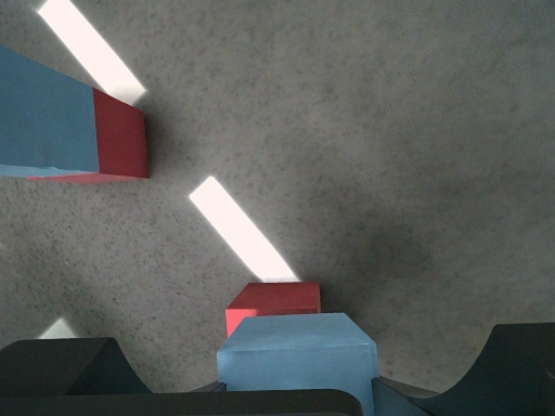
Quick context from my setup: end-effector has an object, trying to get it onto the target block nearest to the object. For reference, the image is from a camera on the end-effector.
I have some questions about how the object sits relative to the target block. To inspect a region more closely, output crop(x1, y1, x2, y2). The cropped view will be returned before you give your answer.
crop(150, 146, 420, 416)
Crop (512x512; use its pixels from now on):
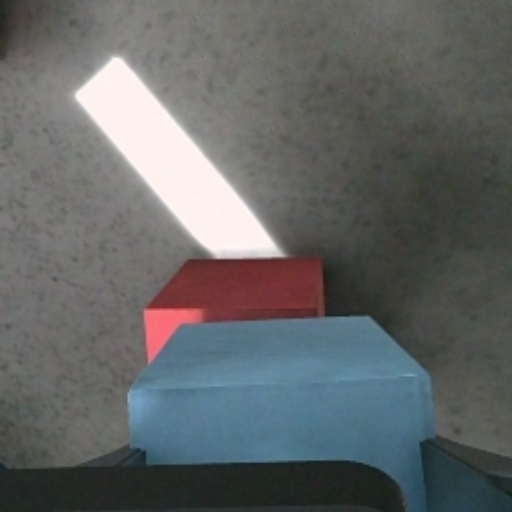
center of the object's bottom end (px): [277, 420]
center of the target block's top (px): [234, 396]
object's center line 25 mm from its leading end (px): [281, 457]
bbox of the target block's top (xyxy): [143, 307, 328, 487]
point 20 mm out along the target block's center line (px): [223, 432]
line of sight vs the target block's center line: 31°
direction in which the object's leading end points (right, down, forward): [0.03, 0.16, 0.99]
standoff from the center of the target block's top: 13.4 mm
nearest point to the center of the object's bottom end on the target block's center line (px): [227, 419]
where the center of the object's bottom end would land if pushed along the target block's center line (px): [281, 396]
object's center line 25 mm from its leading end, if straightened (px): [270, 475]

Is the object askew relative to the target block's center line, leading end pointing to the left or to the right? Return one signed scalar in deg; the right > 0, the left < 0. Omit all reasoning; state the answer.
-4

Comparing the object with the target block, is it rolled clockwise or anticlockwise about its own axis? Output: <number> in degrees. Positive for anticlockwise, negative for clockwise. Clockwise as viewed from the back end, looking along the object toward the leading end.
0

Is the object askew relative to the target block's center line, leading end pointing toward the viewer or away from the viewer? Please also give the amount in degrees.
away, 12°

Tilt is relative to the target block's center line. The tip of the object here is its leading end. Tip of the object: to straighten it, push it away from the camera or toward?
Toward

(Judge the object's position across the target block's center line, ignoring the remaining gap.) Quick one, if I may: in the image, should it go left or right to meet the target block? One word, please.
left

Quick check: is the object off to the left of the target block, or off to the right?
It's off to the right.

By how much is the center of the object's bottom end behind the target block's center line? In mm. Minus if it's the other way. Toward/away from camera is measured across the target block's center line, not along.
-4.3

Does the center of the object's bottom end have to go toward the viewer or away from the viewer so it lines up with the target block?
away
